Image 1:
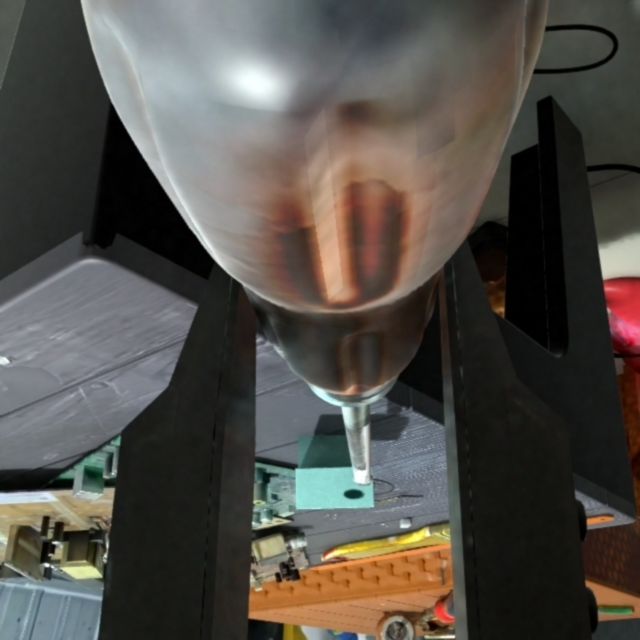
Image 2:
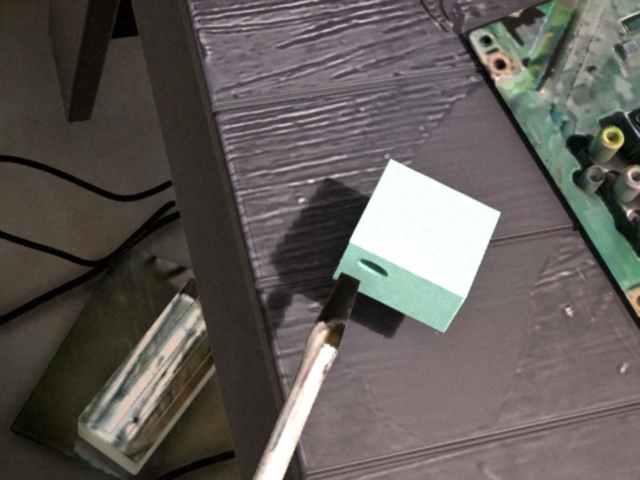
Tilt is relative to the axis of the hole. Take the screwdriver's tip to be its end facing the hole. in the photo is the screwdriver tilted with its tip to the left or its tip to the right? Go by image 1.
right
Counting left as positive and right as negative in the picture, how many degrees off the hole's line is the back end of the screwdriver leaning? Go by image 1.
3.4°
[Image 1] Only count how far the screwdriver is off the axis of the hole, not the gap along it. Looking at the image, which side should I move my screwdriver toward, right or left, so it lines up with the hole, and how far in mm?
Left, 4 mm
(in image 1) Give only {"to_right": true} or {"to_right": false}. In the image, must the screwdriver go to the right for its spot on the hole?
{"to_right": false}
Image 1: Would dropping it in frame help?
Yes
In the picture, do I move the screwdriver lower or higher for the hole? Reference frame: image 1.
Move it lower in the picture.
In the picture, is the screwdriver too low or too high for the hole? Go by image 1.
It's too high in the picture.
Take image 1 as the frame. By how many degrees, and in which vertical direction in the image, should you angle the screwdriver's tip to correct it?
5.9° up
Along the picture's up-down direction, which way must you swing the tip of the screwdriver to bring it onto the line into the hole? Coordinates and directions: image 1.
Upward
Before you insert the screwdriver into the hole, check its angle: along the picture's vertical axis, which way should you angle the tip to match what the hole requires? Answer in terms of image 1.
Up
